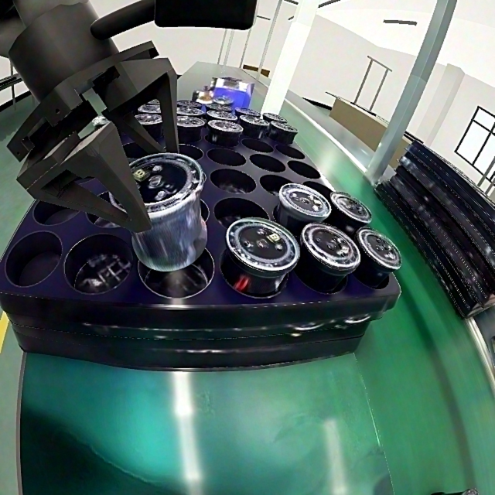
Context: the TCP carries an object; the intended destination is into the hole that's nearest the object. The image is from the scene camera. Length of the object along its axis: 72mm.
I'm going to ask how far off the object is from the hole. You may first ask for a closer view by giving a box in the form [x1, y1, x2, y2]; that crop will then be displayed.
[80, 130, 310, 360]
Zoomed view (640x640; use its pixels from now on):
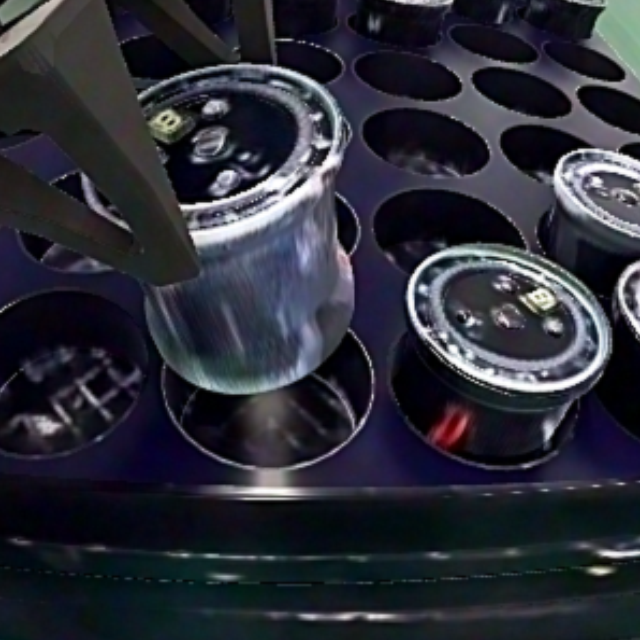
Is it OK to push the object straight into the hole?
Not yet. Swing the object's back end 11° right and 7° to the far side, pivoting on its bottom. Move the object 0.006 m right and 0.016 m to the near side. Then push it straight in.
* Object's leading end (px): x=252, y=305
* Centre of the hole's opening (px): x=267, y=375
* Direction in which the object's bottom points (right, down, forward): [-0.08, 0.59, 0.81]
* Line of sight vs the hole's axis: 39°
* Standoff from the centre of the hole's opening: 0.018 m
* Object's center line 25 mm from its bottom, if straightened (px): x=253, y=249
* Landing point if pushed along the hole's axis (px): x=251, y=341
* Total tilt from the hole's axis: 12°
